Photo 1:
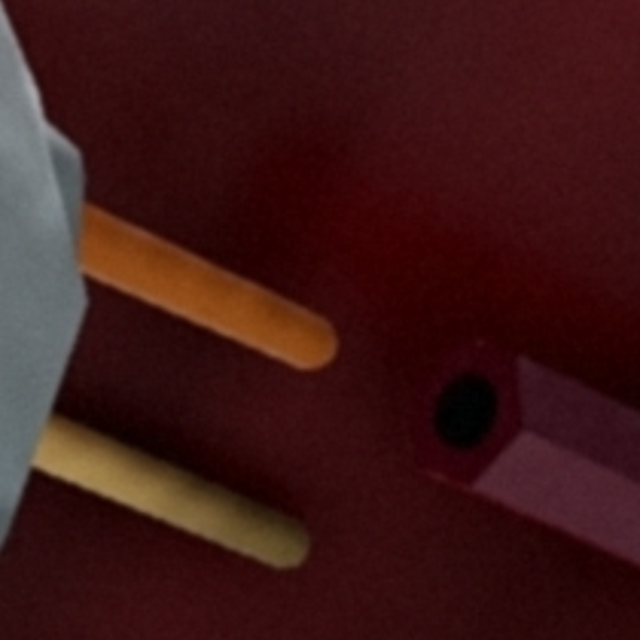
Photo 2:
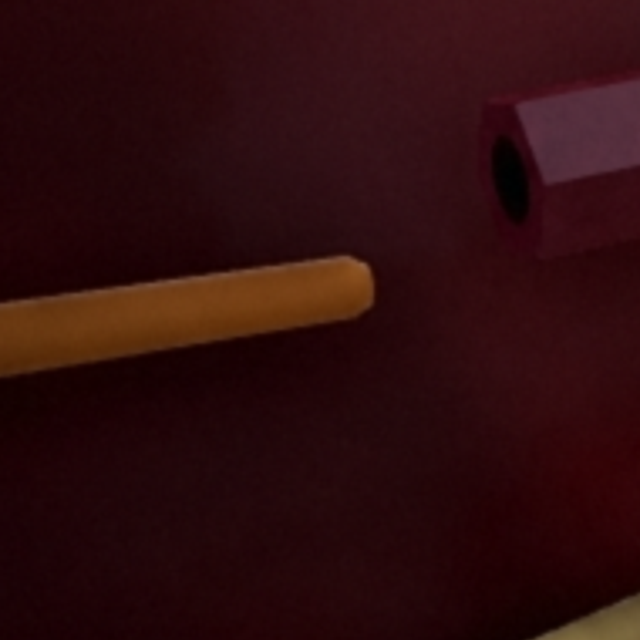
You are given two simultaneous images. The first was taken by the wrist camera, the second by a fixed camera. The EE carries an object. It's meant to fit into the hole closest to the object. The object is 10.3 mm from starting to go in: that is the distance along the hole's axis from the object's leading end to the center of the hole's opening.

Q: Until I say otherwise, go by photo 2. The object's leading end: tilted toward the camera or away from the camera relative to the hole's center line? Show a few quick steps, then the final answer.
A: If it were straight, the object would be seen about 72° from end-on
It's seen about 69° from end-on
Its tail end leans 72 - 69 = 3° toward the camera, so its leading end points away from the camera
Answer: away
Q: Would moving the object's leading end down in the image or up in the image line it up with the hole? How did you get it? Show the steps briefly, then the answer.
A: Leading end at [365, 284], hole at [510, 179]
Gap along the axis ≈ 10.3 mm
Pushed straight in, it lands at [503, 253]
Its miss has a component of 71.1 px down in the image
Scale that way ≈ 14.31 px/mm
Offset = 71.1 / 14.31 = 5.0 mm
Answer: up
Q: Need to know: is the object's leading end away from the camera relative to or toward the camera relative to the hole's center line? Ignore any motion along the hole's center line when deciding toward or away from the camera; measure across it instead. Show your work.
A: Photo 2: leading end at [365, 284], hole at [510, 179]
Photo 1: leading end at [321, 346], hole at [465, 410]
Let g be the gap along the axis, d the offset away from photo 2's camera, and s the offset downward in photo 2
s ≈ 5.0 mm
In photo 2 it looks 11.1 mm out along the axis: 0.93 g + 0.36 d = 11.1
In photo 1 it looks 0.2 mm across the axis (down is positive): -0.74 d + 0.68 s = 0.2
Solving: g = 10.3 mm, d = 4.3 mm
Answer: away
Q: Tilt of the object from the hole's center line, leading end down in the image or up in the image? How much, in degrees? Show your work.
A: Leading end at [365, 284]
20 mm back along its center line: [74, 328]
If it were straight, that would be at [73, 349]
The difference has a component of 20.4 px up in the image
At about 15.37 px/mm, that's 20.4 / 15.37 = 1.3 mm
Its tail end leans asin(1.3 / 20) = 4° that way, so its leading end points down in the image
Answer: down, 4°
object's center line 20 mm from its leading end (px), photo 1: [157, 271]
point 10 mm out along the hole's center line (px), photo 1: [380, 371]
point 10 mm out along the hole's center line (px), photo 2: [373, 208]
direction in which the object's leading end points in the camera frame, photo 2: [0.82, -0.12, 0.55]
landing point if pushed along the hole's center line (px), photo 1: [408, 386]
